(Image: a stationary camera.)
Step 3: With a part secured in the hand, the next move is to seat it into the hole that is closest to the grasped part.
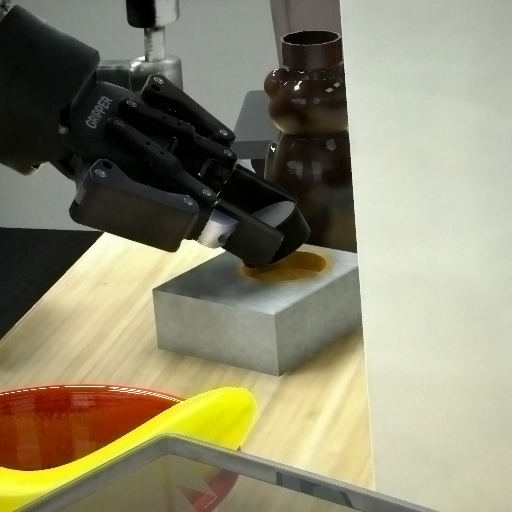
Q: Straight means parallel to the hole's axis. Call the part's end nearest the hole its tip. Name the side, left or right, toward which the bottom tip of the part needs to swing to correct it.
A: left
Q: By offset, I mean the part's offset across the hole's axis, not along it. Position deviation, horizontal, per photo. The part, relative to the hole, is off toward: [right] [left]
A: Left
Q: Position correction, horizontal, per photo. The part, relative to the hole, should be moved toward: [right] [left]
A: Right
